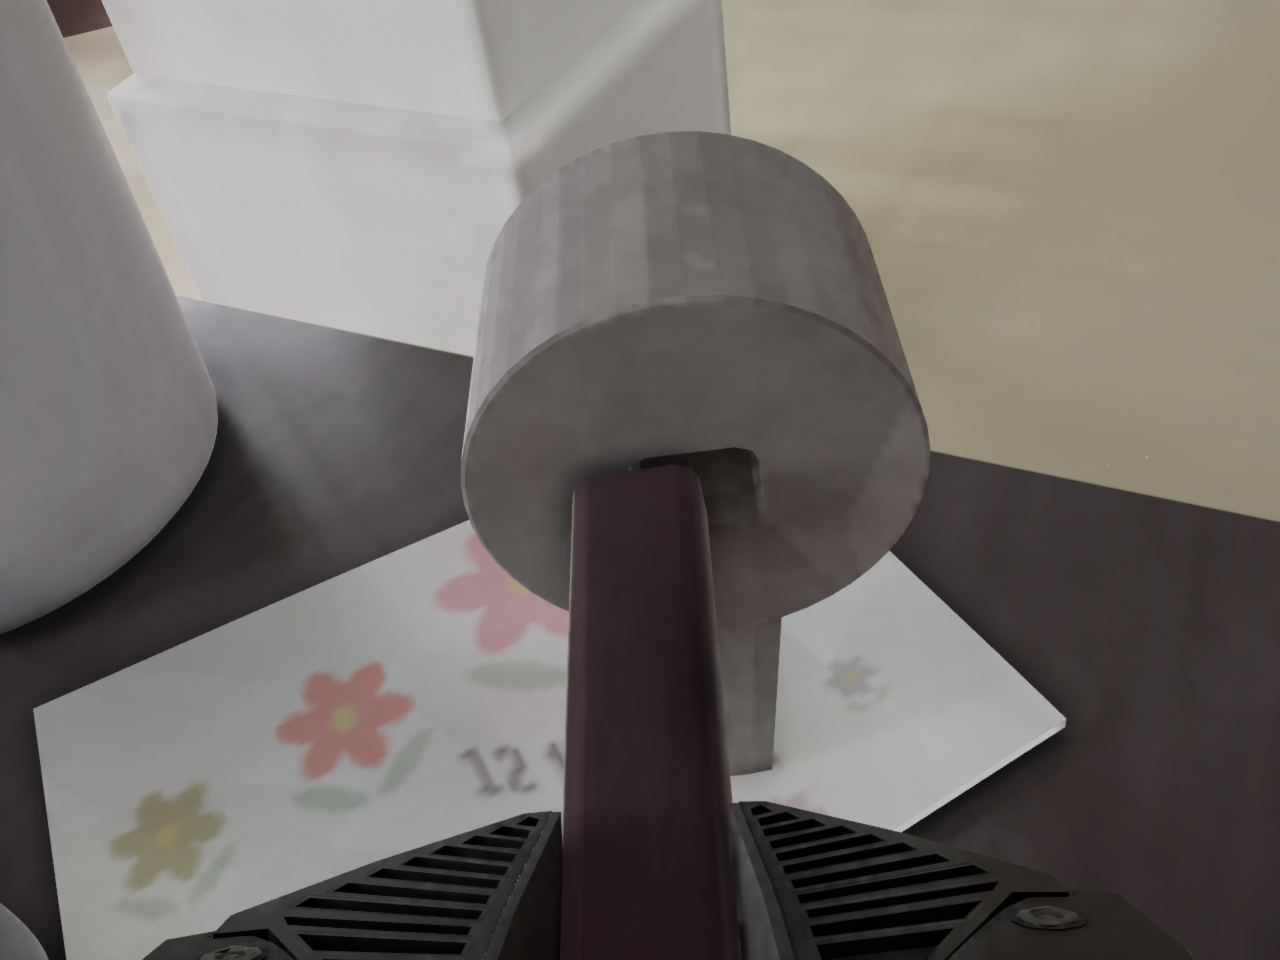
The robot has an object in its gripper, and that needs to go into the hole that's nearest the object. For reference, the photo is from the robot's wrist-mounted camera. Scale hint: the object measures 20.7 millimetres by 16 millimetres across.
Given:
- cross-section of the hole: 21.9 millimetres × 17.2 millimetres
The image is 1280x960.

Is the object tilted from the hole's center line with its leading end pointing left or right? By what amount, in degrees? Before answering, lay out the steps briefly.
Leading end at (640, 505)
50 mm back along its center line: (648, 774)
If it were straight, that would be at (652, 776)
The difference has a component of 3.7 px left
At about 7.6 px/mm, that's 3.7 / 7.6 = 0.5 mm
Its rear end leans asin(0.5 / 50) = 1° that way, so its leading end points right
Answer: right, 1°
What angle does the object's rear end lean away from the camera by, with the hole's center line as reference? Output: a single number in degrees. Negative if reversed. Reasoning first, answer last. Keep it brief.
If it were straight, the object would be seen about 46° from end-on
It's seen about 45° from end-on
Its rear end leans 46 - 45 = 1° towards the camera, so its leading end points away from the camera
Answer: -1
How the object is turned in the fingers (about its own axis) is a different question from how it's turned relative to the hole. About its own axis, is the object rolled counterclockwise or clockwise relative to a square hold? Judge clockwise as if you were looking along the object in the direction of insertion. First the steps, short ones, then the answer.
Across its leading end, its midline runs from (578, 515) to (703, 496)
Square in the fingers, that would run from (577, 508) to (704, 502)
So it's rolled about 8° counterclockwise
Answer: counterclockwise
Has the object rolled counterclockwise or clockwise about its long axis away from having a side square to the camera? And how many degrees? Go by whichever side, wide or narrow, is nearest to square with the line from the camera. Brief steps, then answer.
Across its leading end, its midline runs from (578, 515) to (703, 496)
Square to the camera, that would run from (577, 507) to (704, 504)
So it's rolled about 10° counterclockwise
Answer: counterclockwise, 10°
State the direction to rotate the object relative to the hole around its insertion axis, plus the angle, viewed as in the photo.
clockwise, 3°
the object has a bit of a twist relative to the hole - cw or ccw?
ccw
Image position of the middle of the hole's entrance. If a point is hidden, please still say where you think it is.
(695, 490)
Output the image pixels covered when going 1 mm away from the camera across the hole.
4.3
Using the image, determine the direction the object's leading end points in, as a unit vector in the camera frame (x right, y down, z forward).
[-0.02, -0.69, 0.72]
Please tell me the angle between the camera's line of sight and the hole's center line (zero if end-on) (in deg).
45°
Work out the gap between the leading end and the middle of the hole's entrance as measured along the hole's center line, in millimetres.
2.5 mm
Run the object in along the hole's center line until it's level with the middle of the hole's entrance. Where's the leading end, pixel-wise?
(640, 494)
